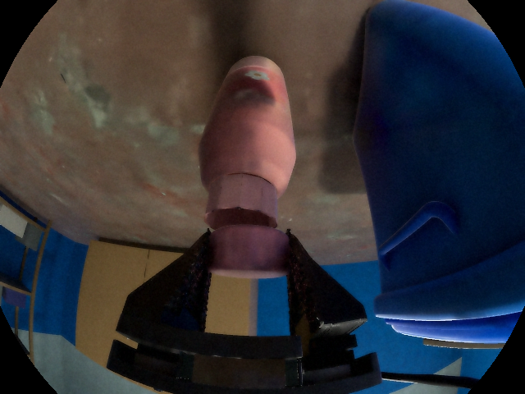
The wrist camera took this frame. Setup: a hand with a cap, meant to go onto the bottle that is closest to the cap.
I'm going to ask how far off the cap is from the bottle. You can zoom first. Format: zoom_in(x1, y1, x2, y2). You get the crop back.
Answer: zoom_in(130, 150, 300, 320)
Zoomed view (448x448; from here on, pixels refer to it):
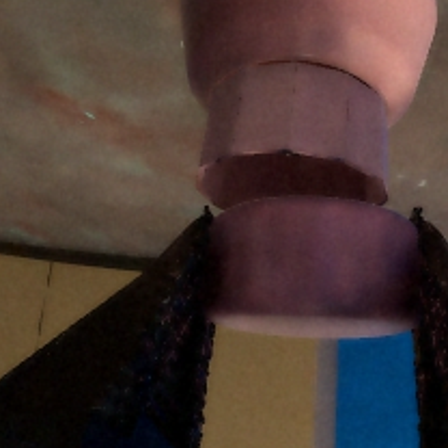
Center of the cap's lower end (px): [315, 229]
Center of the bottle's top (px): [290, 194]
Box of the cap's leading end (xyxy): [214, 192, 417, 255]
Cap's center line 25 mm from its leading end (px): [311, 326]
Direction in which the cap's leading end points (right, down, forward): [0.01, -0.87, 0.49]
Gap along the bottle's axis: 5.0 mm
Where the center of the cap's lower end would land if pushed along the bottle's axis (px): [316, 211]
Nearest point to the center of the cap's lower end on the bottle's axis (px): [289, 213]
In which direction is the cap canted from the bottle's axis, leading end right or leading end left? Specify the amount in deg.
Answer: Left, 0.7°
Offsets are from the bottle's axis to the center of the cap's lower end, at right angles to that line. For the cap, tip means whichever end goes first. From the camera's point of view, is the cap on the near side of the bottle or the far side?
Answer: The far side.
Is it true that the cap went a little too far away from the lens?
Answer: Yes
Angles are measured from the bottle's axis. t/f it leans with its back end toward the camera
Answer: false
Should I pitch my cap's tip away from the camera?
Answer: Yes.
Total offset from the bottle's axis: 12.3 mm
